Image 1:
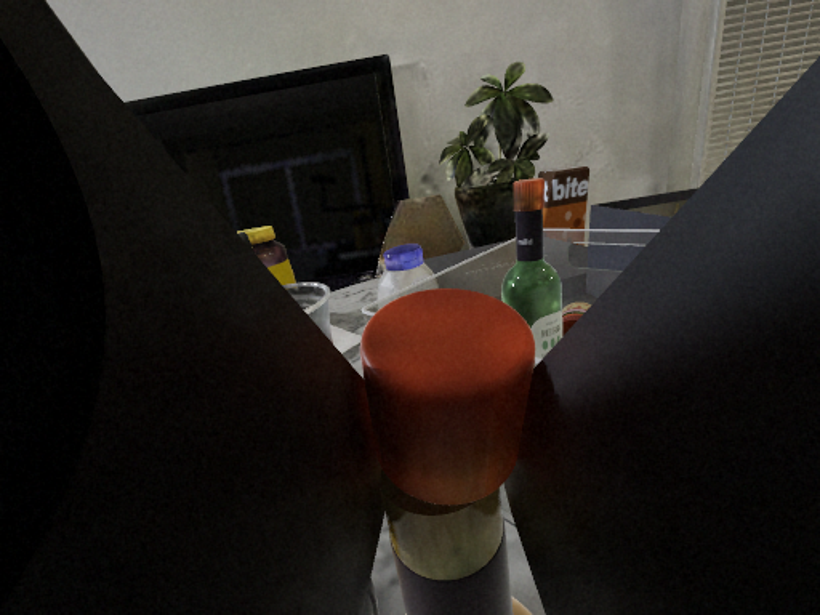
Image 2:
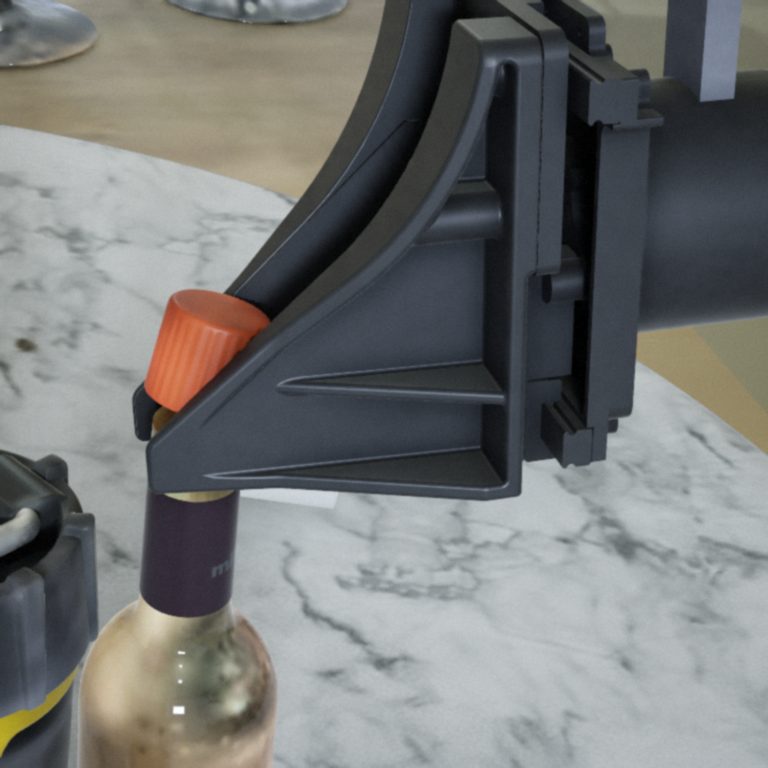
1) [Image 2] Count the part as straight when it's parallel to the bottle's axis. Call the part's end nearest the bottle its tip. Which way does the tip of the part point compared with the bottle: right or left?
Left
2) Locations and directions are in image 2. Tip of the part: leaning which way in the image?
Left
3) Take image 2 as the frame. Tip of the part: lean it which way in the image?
Right
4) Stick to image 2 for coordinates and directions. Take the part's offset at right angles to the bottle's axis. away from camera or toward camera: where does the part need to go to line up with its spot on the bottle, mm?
toward camera, 2.1 mm
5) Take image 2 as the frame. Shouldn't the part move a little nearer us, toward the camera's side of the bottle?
Yes
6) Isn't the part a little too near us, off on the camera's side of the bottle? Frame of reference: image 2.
No
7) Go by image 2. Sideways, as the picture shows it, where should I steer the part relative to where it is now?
Further right
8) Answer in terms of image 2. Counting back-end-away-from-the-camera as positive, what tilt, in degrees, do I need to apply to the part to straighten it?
-9 degrees
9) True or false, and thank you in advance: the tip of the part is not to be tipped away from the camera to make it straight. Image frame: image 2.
False
